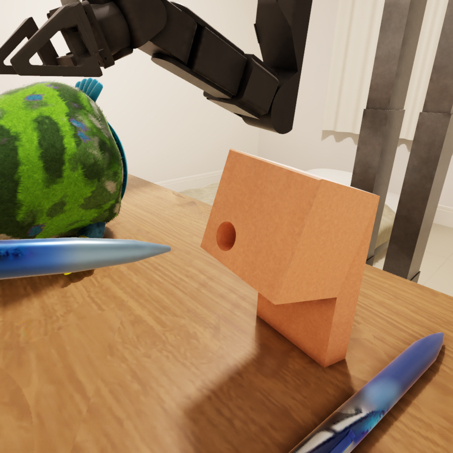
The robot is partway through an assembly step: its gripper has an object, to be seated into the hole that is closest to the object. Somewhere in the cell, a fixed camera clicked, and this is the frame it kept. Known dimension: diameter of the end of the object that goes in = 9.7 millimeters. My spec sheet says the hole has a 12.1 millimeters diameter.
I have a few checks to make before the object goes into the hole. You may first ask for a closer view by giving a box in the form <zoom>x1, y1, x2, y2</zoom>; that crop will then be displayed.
<zoom>100, 90, 330, 320</zoom>
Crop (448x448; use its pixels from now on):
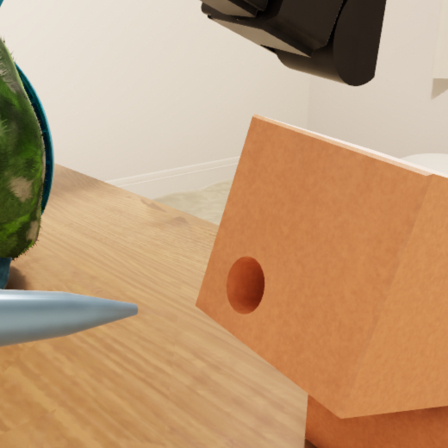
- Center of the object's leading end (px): [135, 309]
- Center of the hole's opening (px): [244, 285]
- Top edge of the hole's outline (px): [246, 256]
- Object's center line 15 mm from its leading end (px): [51, 314]
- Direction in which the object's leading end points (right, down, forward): [0.78, -0.02, 0.63]
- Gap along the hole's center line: 29.0 mm
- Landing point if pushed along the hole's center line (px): [259, 313]

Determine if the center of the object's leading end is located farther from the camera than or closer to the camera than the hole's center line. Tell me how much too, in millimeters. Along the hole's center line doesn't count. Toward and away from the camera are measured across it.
Closer, 4.9 mm

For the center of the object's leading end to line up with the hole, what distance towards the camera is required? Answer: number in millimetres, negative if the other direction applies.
-4.9

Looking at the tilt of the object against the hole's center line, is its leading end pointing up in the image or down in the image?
Up

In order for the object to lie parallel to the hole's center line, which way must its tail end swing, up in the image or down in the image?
Up
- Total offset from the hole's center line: 7.5 mm
